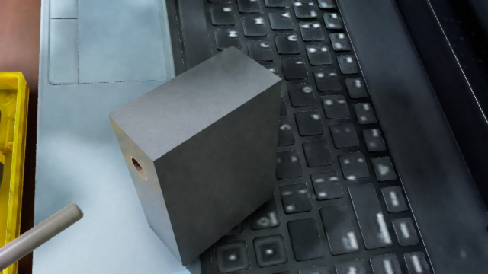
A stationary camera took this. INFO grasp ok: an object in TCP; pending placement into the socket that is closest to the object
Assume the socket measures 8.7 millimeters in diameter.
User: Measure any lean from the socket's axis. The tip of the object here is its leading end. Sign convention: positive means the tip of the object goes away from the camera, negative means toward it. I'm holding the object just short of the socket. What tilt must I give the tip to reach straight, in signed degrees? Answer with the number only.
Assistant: 7
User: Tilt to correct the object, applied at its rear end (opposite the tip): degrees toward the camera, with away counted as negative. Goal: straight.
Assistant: 7°
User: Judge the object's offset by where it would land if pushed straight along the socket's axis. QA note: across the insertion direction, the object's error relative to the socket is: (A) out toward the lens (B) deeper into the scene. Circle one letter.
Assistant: B
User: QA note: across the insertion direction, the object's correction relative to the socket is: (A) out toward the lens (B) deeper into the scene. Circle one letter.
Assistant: A
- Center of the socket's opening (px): (138, 168)
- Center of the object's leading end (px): (80, 208)
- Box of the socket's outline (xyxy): [131, 157, 146, 178]
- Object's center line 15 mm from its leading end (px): (39, 234)
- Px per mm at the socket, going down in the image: 2.8
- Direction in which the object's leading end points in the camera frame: [0.78, -0.53, 0.32]
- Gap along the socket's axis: 0.0228 m
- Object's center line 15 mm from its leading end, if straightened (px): (38, 234)
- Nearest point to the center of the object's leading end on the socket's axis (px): (79, 205)
